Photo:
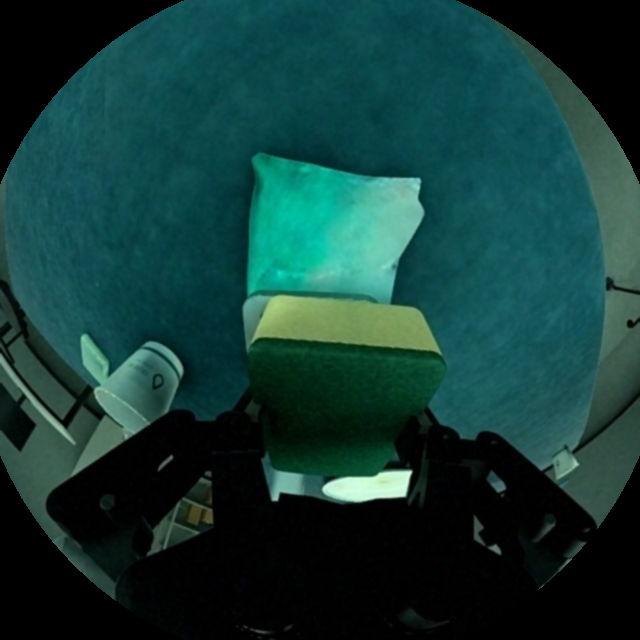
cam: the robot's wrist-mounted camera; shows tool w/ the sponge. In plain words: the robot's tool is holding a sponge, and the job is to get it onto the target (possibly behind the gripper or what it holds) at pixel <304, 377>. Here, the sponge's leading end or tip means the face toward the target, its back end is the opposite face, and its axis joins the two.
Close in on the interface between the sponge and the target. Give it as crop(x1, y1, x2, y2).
crop(140, 170, 520, 550)
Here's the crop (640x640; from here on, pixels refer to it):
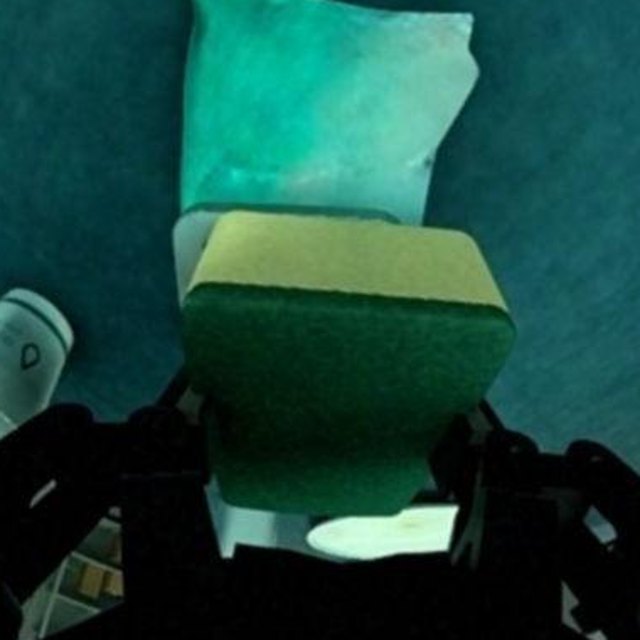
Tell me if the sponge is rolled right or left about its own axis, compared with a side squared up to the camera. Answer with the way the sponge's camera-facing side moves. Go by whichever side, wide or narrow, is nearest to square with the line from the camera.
right
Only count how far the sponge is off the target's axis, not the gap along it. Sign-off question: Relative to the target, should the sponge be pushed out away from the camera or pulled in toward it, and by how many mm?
Out away from the camera, 5.1 mm
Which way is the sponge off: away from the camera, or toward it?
toward
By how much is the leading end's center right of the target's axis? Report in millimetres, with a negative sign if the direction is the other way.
17.4
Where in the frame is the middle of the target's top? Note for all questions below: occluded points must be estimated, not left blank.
(277, 349)
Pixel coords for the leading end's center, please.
(329, 366)
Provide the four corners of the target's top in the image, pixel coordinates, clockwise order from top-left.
(155, 202), (414, 224), (355, 434), (197, 416)
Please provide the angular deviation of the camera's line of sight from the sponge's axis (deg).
50°
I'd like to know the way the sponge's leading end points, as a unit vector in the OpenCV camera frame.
[0.07, -0.56, 0.83]
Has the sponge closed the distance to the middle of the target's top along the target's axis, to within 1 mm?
no
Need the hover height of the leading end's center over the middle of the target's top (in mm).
9.5 mm
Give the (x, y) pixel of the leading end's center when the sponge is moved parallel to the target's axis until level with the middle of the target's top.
(330, 344)
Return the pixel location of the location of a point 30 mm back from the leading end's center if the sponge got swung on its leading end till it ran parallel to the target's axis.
(325, 451)
